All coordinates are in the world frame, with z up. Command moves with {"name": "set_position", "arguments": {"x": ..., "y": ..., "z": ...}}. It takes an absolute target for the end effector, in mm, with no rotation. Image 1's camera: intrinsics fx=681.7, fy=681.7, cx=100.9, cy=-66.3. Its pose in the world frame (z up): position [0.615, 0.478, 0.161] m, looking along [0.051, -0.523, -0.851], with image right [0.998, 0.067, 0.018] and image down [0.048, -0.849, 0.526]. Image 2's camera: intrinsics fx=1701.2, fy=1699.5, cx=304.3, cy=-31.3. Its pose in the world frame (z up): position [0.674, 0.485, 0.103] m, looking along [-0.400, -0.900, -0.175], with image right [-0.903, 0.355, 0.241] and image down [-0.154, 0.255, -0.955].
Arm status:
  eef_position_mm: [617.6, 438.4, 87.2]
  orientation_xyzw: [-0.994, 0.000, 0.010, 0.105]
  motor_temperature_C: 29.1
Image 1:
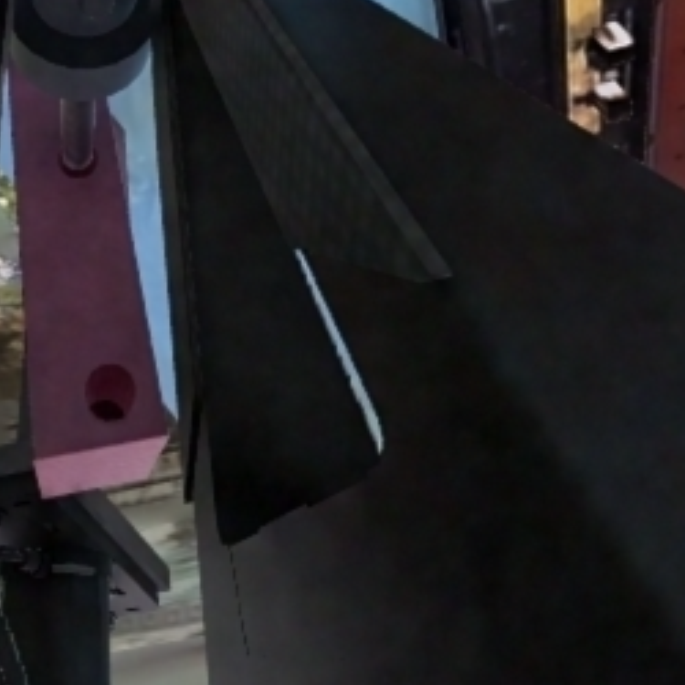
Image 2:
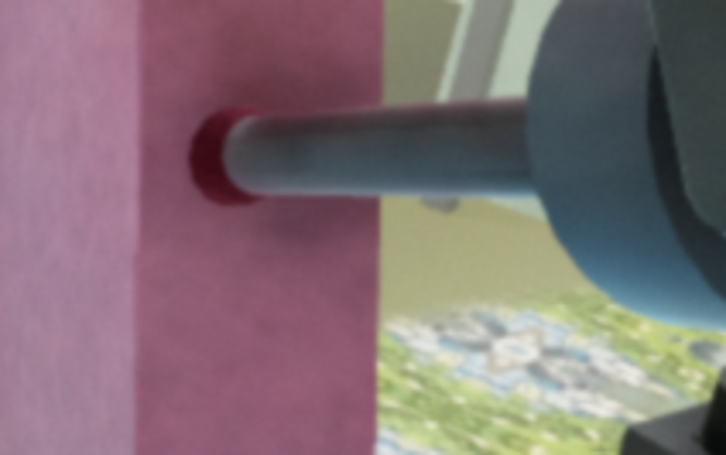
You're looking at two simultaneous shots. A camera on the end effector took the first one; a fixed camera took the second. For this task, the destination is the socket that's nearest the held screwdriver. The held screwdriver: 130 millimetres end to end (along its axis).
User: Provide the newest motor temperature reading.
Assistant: 29.1 C
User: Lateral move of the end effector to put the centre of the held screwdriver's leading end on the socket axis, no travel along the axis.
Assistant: {"name": "set_position", "arguments": {"x": 617.8, "y": 438.5, "z": 86.8}}
